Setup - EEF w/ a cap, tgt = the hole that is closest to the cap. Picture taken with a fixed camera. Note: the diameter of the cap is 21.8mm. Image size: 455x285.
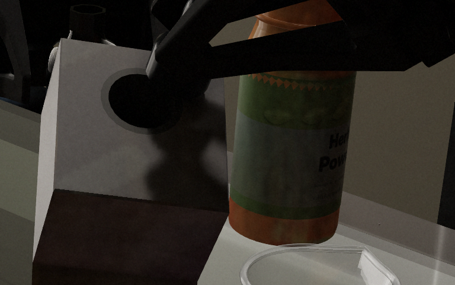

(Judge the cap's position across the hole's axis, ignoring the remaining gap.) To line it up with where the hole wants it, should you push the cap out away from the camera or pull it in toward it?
Pull in
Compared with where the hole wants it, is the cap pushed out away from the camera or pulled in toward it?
Pushed out
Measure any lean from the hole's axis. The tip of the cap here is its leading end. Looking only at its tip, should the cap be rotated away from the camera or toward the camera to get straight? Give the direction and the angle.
Away from the camera, 9.0°
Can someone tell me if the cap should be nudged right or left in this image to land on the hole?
It should be nudged left.
